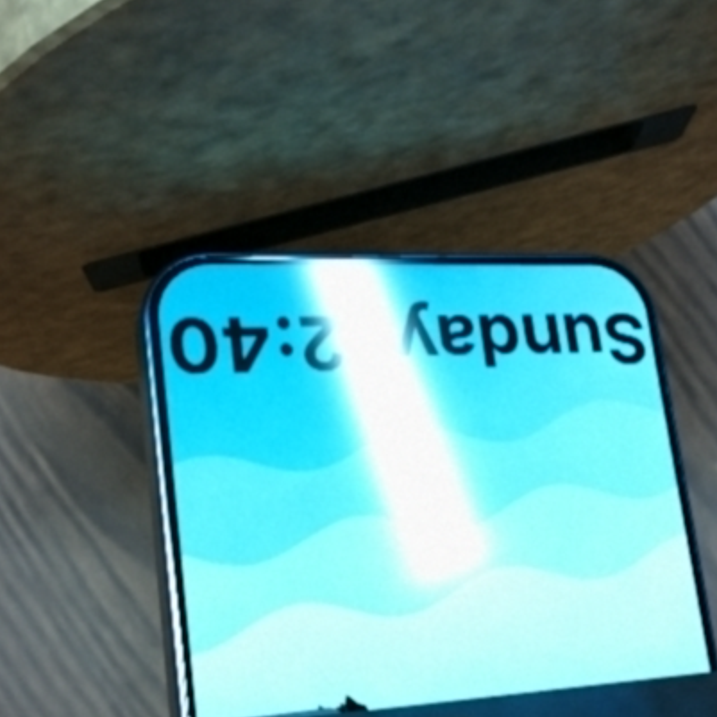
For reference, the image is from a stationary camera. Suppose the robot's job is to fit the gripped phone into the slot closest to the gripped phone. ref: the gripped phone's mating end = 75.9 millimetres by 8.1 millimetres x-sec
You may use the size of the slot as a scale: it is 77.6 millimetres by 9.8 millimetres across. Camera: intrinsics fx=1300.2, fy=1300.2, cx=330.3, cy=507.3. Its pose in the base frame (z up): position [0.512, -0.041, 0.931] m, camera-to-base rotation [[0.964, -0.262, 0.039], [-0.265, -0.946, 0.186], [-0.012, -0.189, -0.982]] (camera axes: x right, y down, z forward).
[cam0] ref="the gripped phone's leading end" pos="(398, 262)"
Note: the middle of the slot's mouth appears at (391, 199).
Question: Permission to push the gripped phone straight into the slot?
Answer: No. Tilt the gripped phone's rear end 8.5° right and 2.3° away from the camera, pivoting on its leading end. Turn it 16.9° counterclockwise, as seen from its rear end. Shift the gripped phone 1.6 mm right and 7.6 mm away from the camera. Then slide it straight in.
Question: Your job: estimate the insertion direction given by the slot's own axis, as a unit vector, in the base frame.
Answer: [0.00, 1.00, 0.00]
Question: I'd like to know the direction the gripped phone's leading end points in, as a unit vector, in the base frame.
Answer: [0.15, 0.99, -0.02]
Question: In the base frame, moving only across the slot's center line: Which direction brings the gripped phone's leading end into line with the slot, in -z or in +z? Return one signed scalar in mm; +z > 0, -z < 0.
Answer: -7.3
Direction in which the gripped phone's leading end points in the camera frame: [-0.12, -0.97, 0.21]
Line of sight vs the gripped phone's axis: 67.9°
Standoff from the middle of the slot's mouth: 12.5 mm
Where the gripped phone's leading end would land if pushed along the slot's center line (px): (374, 183)
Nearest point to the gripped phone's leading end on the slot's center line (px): (414, 275)
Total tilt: 8.8°
